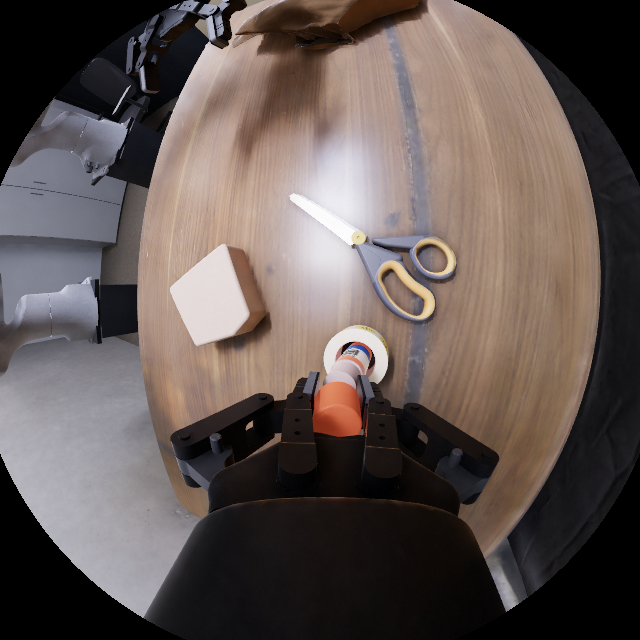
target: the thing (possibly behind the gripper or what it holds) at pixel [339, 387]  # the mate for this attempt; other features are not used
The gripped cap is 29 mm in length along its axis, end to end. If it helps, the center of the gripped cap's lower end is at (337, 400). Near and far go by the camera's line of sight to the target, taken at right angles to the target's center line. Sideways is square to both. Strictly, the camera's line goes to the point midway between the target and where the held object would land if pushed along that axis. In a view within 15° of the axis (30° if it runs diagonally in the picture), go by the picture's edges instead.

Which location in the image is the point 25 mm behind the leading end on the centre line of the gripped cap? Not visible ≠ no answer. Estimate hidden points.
(336, 422)
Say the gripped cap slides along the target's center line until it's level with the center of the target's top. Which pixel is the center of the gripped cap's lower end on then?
(342, 391)
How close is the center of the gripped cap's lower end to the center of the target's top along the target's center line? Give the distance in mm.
14.3 mm
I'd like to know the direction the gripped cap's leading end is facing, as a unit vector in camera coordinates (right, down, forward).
[0.08, -0.17, 0.98]
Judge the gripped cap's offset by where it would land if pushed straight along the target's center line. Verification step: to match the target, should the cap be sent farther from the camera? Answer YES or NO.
NO
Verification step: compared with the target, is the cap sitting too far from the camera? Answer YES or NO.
YES
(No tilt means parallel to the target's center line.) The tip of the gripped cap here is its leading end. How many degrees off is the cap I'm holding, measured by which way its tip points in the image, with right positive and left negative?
-13°
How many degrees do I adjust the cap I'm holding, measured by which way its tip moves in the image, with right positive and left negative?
13°
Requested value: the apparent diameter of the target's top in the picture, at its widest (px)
35 px
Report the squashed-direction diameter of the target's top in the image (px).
31 px
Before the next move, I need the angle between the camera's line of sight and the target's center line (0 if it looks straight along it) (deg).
25 degrees
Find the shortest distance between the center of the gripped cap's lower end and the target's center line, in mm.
3.5 mm
